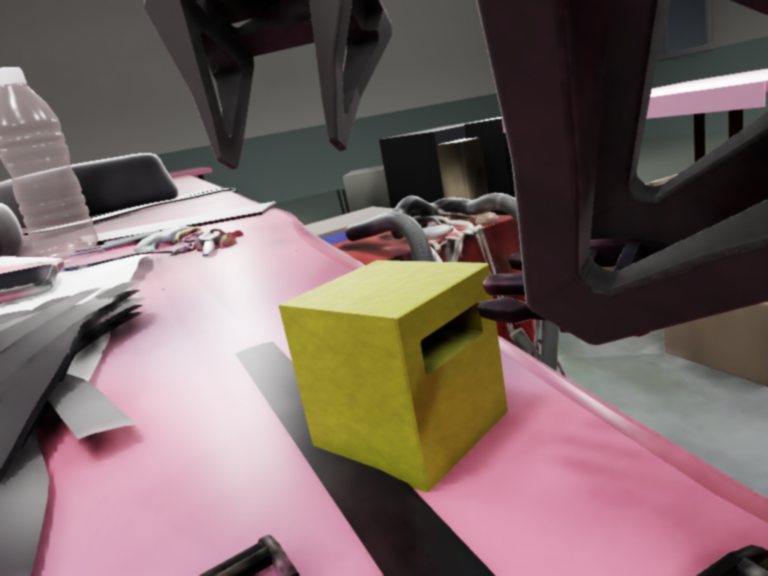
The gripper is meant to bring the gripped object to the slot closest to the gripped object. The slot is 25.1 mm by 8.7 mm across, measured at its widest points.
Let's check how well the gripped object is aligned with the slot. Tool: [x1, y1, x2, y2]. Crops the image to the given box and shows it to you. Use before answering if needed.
[360, 160, 630, 430]
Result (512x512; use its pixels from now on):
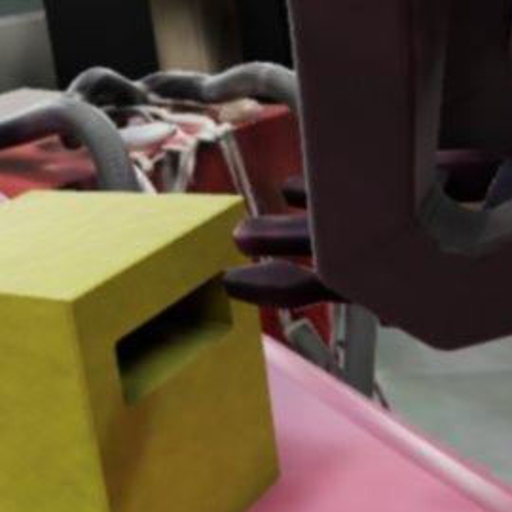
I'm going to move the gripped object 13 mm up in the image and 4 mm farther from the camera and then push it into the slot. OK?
No. That move goes the wrong way. Swing the gripped object's rear end 3 degrees down in the image, pivoting on its leading end. Turn it 21 degrees clockwise, as seen from its rear end. Shift the gripped object 13 mm down in the image and 4 mm farther from the camera. Then push it straight in.
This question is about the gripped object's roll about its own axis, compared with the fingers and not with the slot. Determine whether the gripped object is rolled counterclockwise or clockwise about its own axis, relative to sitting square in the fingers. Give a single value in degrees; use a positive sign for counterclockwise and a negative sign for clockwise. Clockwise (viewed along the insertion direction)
+2
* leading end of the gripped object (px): [240, 236]
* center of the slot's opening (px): [178, 335]
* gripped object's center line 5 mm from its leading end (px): [278, 236]
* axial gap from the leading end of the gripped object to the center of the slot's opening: 10 mm
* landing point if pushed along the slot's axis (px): [171, 232]
